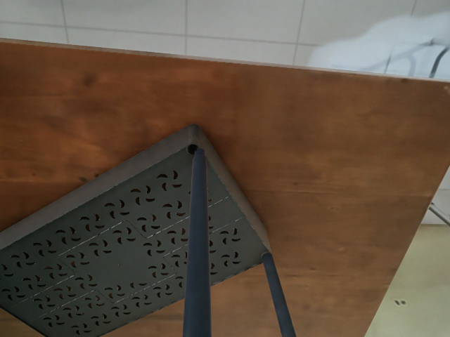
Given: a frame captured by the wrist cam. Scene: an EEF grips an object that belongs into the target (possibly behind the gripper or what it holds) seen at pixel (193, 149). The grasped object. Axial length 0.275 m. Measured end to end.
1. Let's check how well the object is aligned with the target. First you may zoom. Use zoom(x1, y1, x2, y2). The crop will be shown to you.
zoom(140, 110, 240, 210)
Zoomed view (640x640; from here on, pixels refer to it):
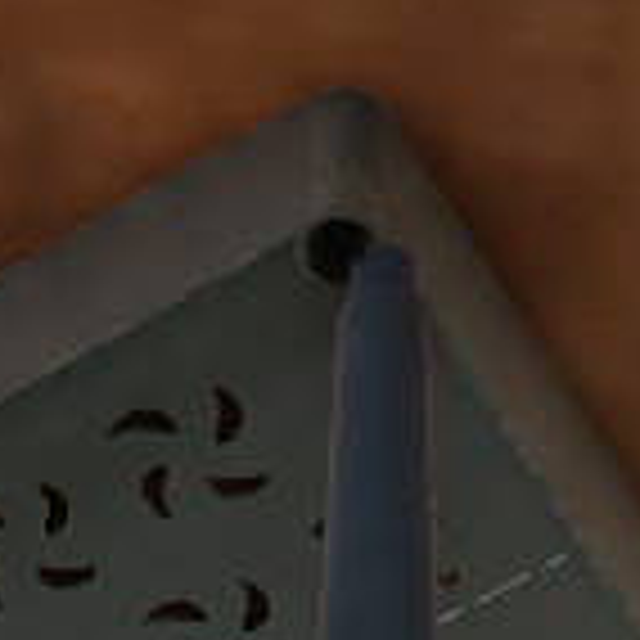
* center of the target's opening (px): [340, 250]
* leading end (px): [384, 275]
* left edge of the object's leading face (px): [350, 274]
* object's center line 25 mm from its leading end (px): [384, 341]
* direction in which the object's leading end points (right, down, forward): [-0.07, -0.50, 0.86]
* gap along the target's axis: 1 mm
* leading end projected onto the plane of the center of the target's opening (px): [384, 272]
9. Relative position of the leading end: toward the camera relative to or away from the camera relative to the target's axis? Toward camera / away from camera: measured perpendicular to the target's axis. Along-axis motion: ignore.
away
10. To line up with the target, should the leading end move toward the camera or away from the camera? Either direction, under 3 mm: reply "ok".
toward
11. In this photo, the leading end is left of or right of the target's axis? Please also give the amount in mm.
8 mm right
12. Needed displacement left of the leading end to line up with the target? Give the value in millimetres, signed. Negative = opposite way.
8
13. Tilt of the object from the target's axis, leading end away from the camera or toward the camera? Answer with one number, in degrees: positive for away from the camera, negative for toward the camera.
-1
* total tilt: 1°
